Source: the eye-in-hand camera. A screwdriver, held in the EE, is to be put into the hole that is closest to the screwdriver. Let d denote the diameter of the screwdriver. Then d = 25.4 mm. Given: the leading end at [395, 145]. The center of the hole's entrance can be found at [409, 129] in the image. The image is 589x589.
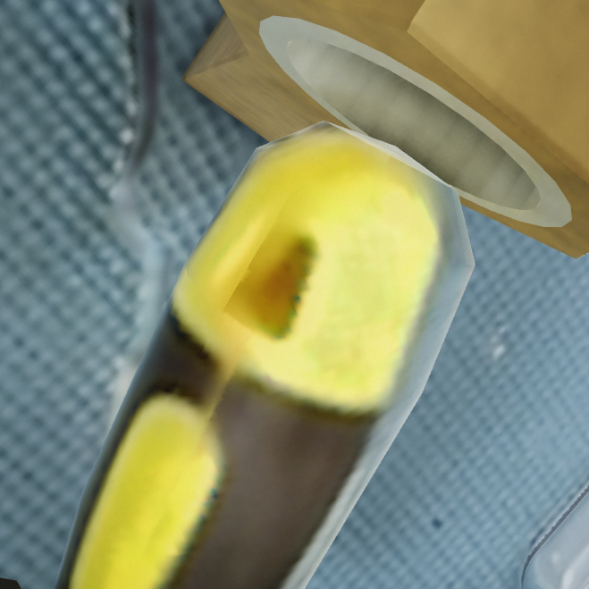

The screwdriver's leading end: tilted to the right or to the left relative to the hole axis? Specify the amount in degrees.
left, 6°
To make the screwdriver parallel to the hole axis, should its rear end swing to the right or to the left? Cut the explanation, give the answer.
left
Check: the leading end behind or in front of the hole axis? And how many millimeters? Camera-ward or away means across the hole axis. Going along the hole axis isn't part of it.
in front, 0.3 mm
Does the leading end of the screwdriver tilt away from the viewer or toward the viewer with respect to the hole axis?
toward
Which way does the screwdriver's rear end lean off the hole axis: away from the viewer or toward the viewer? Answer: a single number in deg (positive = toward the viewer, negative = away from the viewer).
-11
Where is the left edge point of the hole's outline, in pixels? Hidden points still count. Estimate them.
[282, 47]
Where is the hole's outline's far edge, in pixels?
[393, 152]
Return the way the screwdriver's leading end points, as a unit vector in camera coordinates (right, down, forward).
[0.45, -0.88, -0.15]
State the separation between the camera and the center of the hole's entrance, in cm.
7.3 cm
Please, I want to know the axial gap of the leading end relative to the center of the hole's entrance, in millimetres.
2.0 mm
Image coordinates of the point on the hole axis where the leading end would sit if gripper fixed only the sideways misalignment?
[397, 147]
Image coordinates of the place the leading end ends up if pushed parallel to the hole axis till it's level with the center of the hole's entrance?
[407, 127]
